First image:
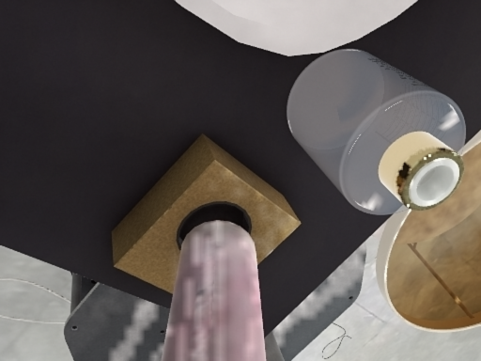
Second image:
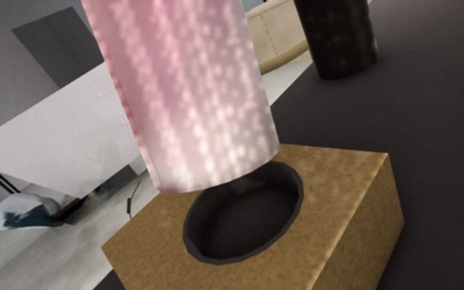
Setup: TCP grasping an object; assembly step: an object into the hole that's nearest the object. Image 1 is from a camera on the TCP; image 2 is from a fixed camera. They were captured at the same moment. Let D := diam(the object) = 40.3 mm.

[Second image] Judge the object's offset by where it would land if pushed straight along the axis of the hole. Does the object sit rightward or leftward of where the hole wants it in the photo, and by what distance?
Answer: Rightward, 1 mm
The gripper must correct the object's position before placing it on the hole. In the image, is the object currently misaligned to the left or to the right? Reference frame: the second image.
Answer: To the right
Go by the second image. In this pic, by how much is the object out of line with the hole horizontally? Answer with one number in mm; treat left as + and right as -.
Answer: -1 mm
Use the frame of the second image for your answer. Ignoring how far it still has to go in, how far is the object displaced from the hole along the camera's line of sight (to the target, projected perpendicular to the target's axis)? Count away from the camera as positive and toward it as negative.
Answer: +2 mm
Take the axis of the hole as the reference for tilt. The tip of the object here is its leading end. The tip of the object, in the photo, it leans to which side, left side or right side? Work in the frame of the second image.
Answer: left
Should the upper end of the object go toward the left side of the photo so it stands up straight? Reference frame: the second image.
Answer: Yes
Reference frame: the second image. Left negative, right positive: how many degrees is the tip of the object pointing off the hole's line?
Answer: -13°
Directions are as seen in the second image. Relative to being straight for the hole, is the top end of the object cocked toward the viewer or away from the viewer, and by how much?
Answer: Away from the viewer, 11°
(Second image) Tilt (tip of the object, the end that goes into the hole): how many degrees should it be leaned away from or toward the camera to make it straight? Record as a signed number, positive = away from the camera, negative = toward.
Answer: 11°
